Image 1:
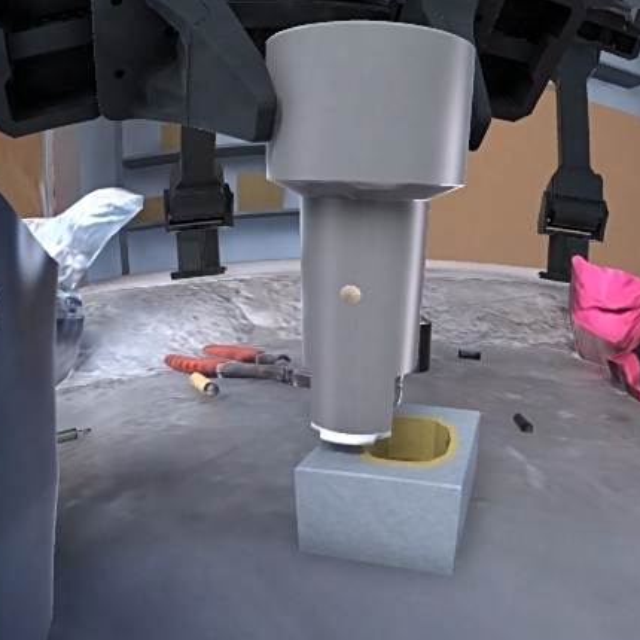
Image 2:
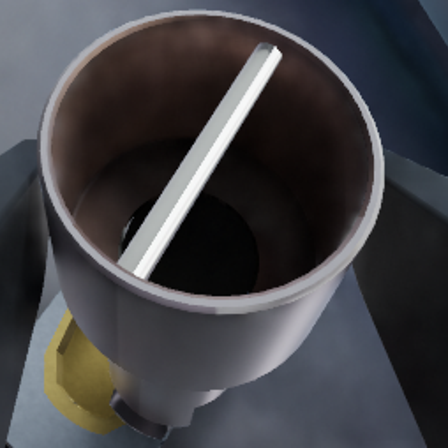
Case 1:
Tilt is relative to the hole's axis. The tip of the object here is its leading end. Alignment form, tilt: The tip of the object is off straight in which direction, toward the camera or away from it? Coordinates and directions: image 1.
The tip is off straight by 10° away from the camera.

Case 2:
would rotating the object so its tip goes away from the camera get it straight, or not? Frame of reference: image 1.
no

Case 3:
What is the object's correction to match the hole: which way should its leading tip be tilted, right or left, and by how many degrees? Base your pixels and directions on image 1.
Right, 2 degrees

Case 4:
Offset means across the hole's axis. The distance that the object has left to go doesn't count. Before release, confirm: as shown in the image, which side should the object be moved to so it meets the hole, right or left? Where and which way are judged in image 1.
Right

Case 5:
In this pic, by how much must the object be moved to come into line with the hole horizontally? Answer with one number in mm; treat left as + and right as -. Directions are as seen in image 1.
-13.2 mm

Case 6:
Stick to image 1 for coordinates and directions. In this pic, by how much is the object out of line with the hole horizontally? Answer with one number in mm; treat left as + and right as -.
+13.2 mm
